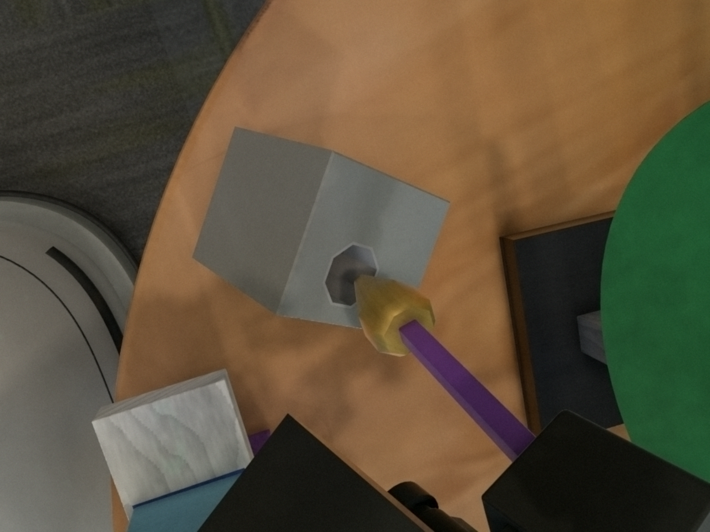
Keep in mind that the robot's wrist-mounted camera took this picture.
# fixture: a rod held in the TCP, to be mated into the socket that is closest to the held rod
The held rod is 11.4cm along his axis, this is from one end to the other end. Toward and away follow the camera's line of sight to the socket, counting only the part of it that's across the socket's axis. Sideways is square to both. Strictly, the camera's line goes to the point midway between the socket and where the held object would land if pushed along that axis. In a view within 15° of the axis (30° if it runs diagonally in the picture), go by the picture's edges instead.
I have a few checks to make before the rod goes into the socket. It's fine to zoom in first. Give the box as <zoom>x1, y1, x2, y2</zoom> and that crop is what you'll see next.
<zoom>300, 160, 620, 480</zoom>
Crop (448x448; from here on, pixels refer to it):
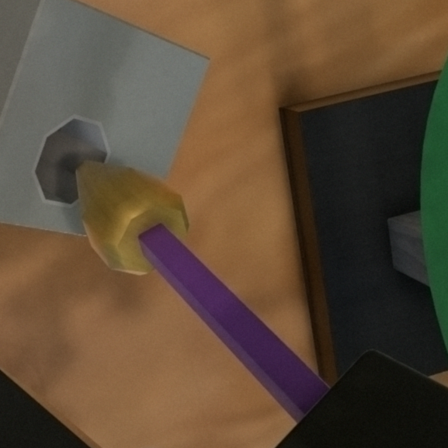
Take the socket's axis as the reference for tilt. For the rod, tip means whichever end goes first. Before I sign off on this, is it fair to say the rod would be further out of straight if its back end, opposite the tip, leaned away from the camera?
No
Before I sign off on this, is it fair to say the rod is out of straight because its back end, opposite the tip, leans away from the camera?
No
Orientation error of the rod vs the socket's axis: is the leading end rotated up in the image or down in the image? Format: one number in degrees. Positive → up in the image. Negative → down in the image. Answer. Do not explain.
12
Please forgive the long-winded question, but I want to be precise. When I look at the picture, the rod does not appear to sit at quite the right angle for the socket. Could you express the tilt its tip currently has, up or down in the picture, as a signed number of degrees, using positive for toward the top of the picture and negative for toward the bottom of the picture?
+12°
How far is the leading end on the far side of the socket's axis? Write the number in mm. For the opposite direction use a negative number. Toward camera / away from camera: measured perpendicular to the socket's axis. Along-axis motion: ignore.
0.5
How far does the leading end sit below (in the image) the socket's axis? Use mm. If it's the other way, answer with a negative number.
0.1
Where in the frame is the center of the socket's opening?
(72, 162)
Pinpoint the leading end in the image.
(84, 169)
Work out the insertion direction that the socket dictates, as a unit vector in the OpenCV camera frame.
[-0.62, -0.29, 0.73]
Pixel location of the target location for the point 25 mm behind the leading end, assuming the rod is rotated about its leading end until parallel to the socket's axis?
(200, 226)
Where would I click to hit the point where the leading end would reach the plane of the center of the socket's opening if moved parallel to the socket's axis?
(74, 163)
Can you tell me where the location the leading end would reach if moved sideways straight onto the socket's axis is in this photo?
(83, 167)
